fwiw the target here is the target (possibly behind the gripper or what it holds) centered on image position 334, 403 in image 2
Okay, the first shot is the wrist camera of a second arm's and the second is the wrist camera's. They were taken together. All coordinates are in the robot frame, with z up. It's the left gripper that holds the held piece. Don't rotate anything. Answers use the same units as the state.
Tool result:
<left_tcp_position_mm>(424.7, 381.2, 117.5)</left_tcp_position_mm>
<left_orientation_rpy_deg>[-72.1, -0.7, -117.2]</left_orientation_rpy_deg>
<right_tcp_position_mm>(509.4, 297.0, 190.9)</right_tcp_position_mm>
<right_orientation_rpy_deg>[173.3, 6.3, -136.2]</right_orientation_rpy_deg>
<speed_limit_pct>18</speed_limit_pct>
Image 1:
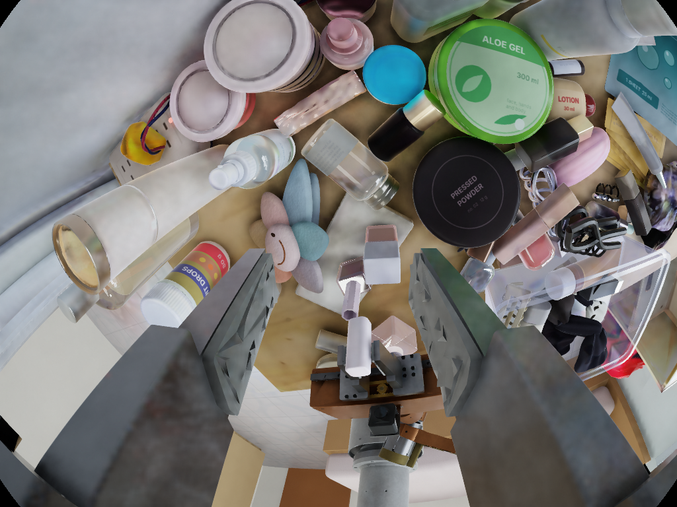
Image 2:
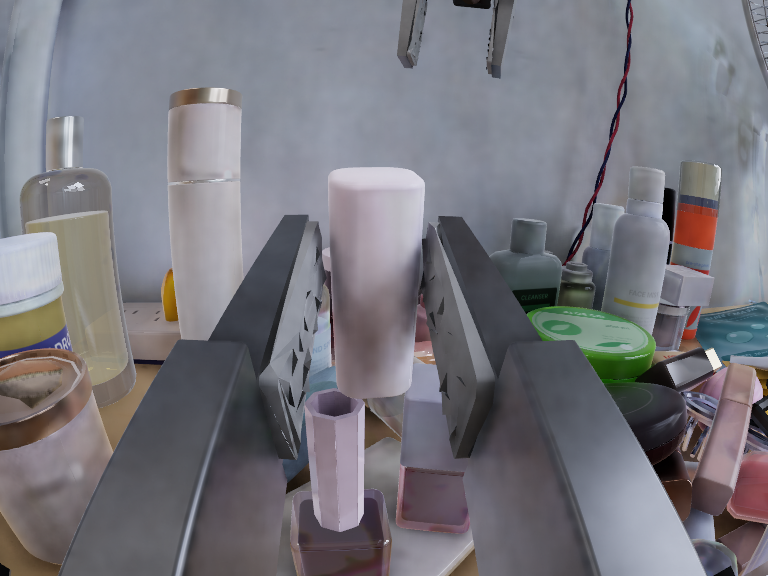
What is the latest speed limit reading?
18%

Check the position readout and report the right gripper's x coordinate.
509.4 mm

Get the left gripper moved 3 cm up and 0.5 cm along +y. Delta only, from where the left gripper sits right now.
(0.0, 5.0, 30.0)
